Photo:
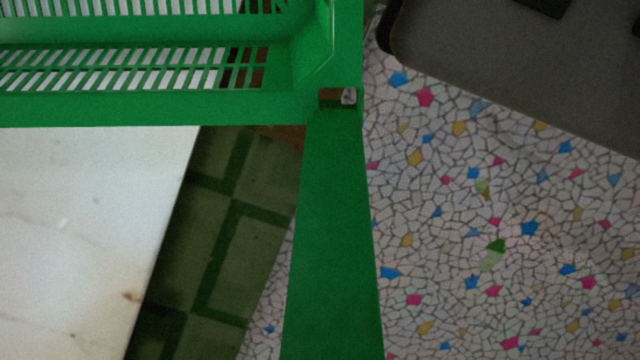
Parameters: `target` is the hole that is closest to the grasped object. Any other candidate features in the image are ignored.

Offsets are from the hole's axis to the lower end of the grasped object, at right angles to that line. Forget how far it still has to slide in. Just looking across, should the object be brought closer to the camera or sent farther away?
closer
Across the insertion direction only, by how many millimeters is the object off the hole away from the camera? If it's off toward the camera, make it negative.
+4.3 mm
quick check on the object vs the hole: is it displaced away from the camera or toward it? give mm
away from the camera, 4.3 mm
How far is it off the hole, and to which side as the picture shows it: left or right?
2.1 mm to the left
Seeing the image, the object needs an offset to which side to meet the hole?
The right
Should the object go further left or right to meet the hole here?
right
